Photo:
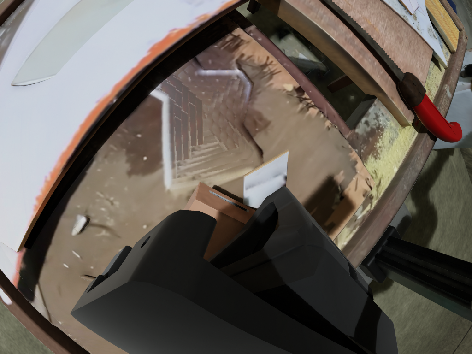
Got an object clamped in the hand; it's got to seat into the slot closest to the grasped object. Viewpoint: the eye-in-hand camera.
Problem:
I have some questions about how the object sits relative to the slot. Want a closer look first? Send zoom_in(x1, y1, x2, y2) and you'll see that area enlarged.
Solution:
zoom_in(170, 120, 320, 270)
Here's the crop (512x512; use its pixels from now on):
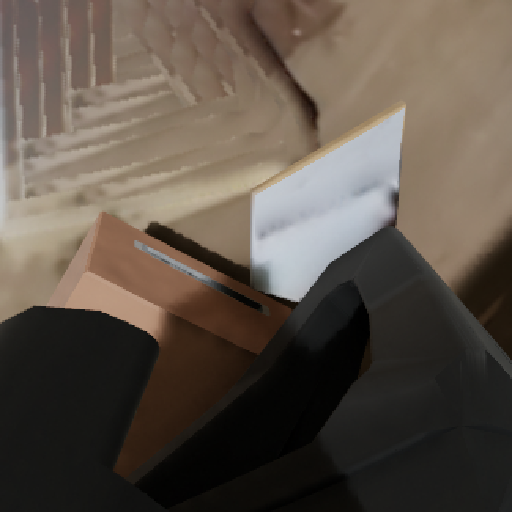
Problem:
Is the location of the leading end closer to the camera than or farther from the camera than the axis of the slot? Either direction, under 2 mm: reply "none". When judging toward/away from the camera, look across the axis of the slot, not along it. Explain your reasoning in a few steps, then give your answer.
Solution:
Leading end at (266, 296), slot at (203, 279)
Gap along the axis ≈ 6.2 mm
Pushed straight in, it lands at (247, 322)
Its miss has a component of 10.5 px closer to the camera
Scale that way ≈ 2.26 px/mm
Offset = 10.5 / 2.26 = 4.6 mm
Final answer: Closer
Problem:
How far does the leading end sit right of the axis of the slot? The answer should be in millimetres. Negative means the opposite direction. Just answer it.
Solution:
11.0
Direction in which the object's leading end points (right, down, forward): [-0.52, 0.81, 0.29]
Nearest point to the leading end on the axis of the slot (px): (220, 253)
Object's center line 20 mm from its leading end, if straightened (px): (330, 205)
